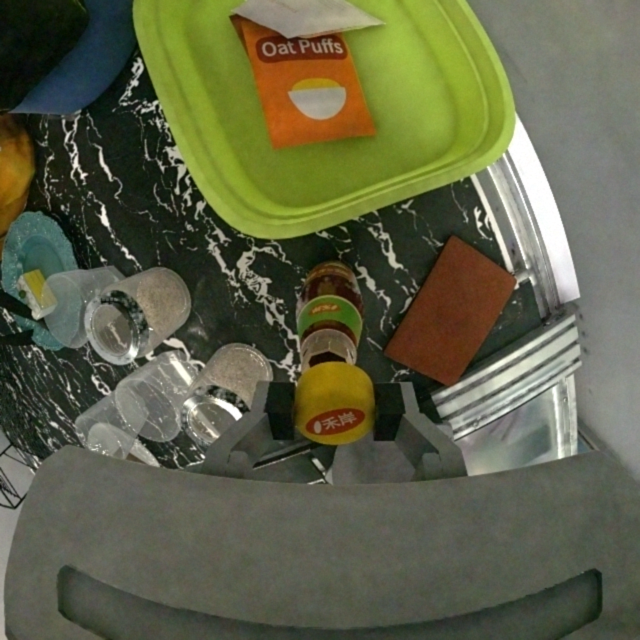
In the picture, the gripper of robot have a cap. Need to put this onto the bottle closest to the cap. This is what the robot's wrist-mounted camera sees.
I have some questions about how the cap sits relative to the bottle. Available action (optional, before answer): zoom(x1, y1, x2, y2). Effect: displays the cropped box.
zoom(270, 250, 440, 420)
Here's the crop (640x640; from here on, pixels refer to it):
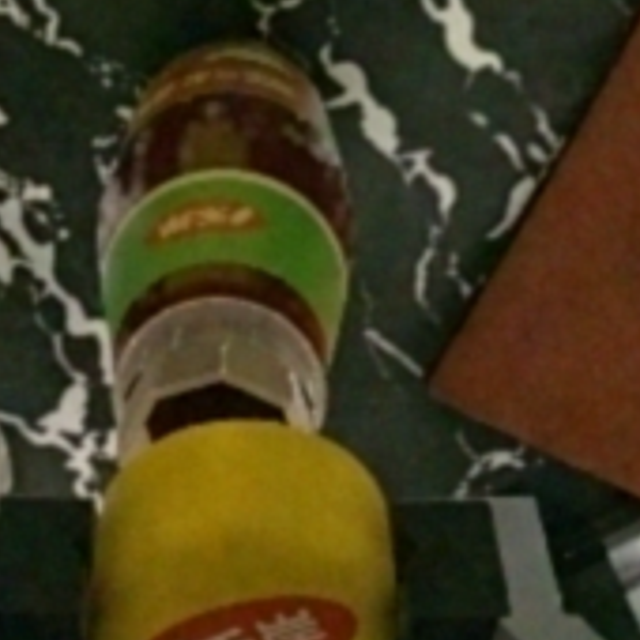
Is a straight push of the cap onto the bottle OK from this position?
Not yet. Swing the cap's rear end 11° closer to the camera, pivoting on its leading end. Move the cap 3.5 mm left and 5.2 mm farther from the camera. Then guide it straight on.
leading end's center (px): [242, 531]
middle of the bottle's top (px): [214, 459]
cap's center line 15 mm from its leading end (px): [243, 634]
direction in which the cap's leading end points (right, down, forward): [0.03, -0.50, 0.86]
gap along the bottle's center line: 25.4 mm
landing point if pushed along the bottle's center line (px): [243, 424]
